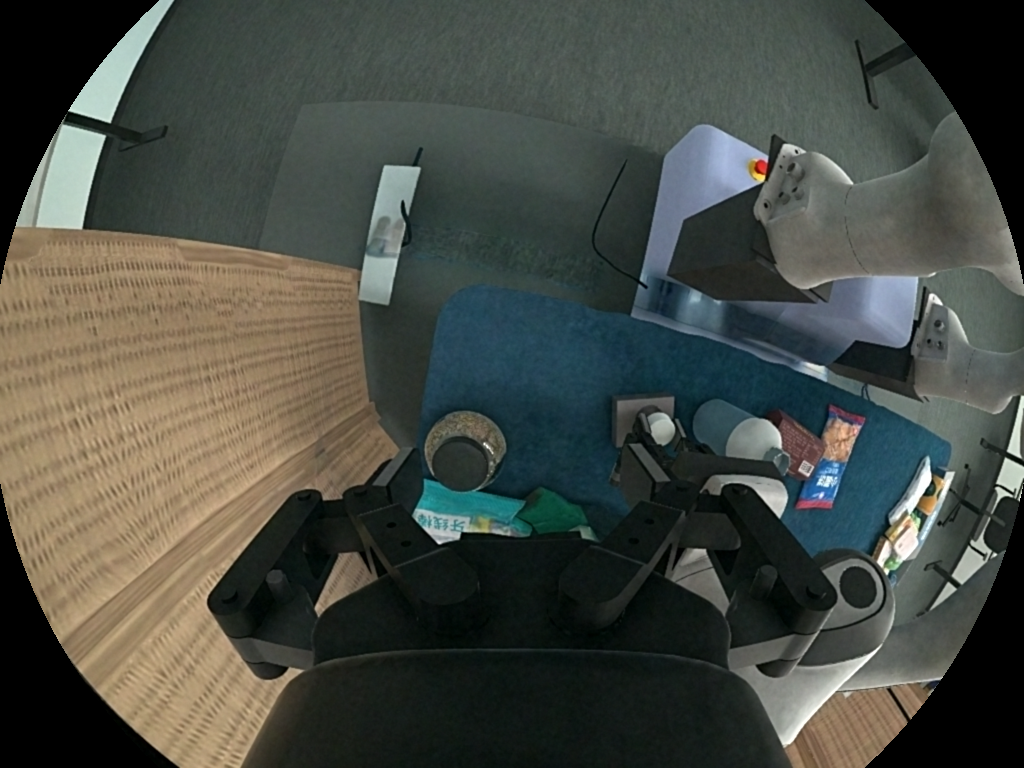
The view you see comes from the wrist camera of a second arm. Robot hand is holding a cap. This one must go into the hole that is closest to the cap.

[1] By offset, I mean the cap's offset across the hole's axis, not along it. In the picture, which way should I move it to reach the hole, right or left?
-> left
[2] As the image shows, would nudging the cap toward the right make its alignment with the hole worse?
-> Yes
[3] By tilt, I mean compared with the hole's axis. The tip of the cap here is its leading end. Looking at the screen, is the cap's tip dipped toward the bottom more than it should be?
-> No
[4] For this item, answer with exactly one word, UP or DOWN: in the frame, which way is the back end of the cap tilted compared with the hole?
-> DOWN
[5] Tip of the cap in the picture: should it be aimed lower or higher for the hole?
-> lower
